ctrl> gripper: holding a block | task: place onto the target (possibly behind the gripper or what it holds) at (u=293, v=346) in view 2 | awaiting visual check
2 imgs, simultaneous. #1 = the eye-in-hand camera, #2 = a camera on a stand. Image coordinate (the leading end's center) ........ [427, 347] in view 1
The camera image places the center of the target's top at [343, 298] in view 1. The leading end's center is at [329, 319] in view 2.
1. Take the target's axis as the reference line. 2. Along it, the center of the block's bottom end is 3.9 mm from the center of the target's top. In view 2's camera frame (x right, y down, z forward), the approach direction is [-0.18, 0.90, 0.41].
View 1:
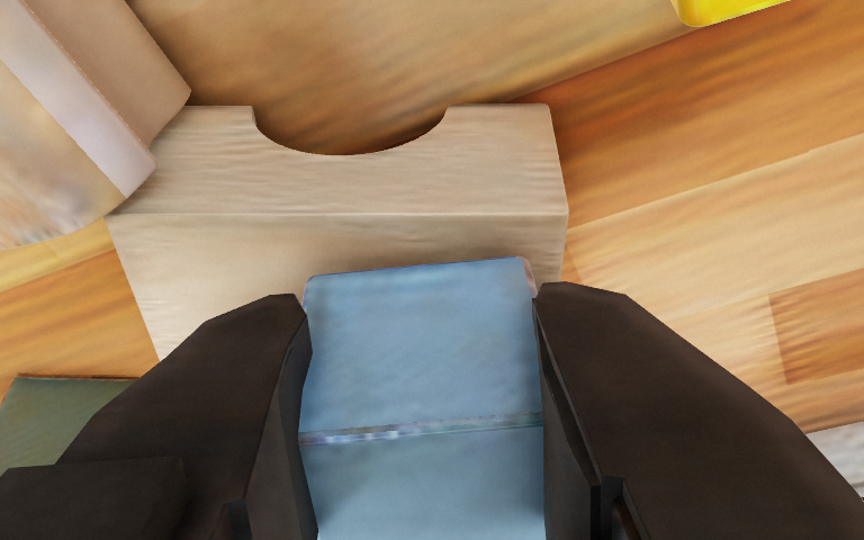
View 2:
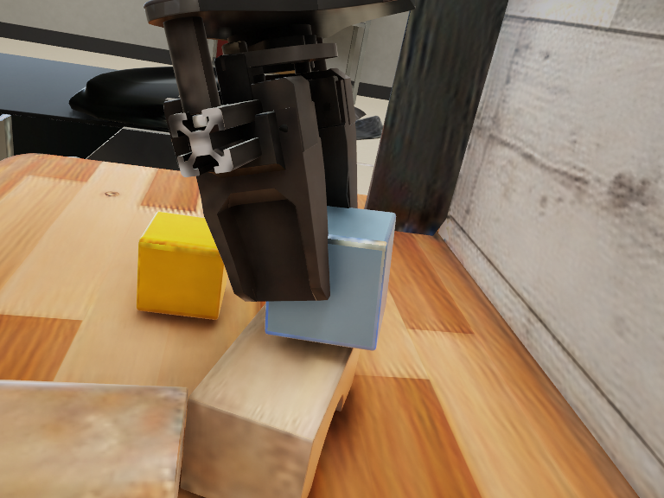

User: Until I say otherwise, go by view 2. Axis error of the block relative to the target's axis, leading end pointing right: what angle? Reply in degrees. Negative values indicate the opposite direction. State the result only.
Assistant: 6
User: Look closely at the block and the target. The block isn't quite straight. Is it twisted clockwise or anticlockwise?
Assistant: anticlockwise
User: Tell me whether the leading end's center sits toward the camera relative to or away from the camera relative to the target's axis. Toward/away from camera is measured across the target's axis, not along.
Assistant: Away
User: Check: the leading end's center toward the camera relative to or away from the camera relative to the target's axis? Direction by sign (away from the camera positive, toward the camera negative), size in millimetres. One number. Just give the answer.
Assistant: 10
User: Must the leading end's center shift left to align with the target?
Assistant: Yes
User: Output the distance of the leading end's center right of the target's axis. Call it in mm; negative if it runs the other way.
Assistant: 8
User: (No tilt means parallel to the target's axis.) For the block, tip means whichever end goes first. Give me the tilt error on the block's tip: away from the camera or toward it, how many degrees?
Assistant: Toward the camera, 4°
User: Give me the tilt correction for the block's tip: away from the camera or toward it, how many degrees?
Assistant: Away from the camera, 4°
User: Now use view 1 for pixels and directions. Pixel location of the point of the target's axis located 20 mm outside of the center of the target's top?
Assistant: [326, 412]
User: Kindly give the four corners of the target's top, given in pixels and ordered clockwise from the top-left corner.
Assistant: [97, 214], [571, 212], [551, 368], [158, 367]
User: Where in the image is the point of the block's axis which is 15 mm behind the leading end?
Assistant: [429, 424]
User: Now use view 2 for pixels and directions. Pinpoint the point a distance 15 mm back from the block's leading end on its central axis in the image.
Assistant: [333, 270]
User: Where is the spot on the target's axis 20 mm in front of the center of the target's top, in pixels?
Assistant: [305, 281]
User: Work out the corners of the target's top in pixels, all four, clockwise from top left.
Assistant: [280, 283], [370, 310], [314, 440], [186, 397]
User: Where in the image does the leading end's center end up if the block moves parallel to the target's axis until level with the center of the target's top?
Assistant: [326, 331]
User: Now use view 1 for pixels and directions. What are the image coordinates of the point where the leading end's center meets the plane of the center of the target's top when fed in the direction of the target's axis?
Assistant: [427, 327]
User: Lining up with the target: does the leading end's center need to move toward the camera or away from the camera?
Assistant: Toward
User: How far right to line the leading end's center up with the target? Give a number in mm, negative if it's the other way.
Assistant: -12
